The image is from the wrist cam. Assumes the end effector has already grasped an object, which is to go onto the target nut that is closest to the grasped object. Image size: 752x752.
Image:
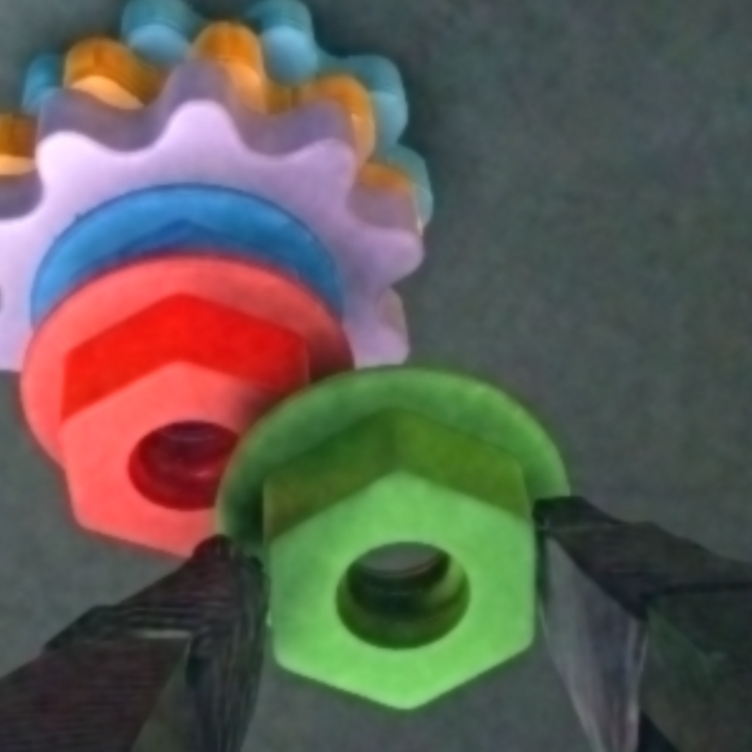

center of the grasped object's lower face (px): [392, 510]
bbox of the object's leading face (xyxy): [215, 359, 567, 648]
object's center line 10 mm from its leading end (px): [400, 575]
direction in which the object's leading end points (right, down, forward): [-0.08, -0.44, 0.90]
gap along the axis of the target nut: 0.0047 m
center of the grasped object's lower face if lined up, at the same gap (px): [190, 504]
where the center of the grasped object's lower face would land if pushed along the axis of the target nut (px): [387, 475]
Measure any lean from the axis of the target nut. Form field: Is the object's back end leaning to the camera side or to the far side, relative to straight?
The back end leans 11° to the camera side.
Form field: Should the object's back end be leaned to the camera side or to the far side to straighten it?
The back end should be leaned 11° to the far side.
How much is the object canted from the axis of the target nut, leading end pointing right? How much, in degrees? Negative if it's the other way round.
+1
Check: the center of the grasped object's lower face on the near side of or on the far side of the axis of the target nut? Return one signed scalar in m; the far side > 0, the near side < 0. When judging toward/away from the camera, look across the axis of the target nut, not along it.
+0.0033
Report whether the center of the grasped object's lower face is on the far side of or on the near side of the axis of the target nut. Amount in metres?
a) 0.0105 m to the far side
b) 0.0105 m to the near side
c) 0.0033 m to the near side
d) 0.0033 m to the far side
d
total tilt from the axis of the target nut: 11°
